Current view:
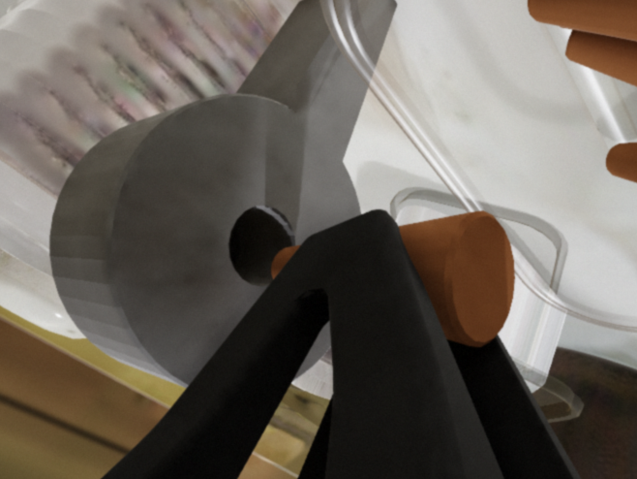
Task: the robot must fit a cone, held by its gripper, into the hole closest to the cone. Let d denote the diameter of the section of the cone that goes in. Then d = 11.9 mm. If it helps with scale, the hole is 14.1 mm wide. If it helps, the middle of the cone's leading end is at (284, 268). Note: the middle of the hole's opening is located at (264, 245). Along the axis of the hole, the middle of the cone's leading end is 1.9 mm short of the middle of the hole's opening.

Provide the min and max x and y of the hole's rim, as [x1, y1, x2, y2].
[229, 205, 295, 286]
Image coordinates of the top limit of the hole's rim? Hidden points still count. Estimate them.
(266, 205)
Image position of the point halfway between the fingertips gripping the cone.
(387, 254)
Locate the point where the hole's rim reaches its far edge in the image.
(295, 247)
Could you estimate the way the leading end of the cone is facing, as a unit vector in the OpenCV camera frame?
[-0.75, 0.01, 0.67]
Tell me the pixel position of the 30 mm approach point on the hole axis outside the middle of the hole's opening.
(395, 248)
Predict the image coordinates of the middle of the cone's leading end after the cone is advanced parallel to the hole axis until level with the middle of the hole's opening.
(278, 268)
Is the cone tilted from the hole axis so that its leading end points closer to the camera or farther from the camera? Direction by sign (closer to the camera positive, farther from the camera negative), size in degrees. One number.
0.7
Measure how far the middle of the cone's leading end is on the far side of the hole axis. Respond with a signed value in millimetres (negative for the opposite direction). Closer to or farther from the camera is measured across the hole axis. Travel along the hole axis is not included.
3.3
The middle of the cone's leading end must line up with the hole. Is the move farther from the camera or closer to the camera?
closer
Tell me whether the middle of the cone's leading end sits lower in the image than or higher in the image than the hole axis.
lower
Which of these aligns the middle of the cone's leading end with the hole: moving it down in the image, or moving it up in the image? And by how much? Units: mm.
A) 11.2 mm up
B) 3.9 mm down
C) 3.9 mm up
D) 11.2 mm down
C
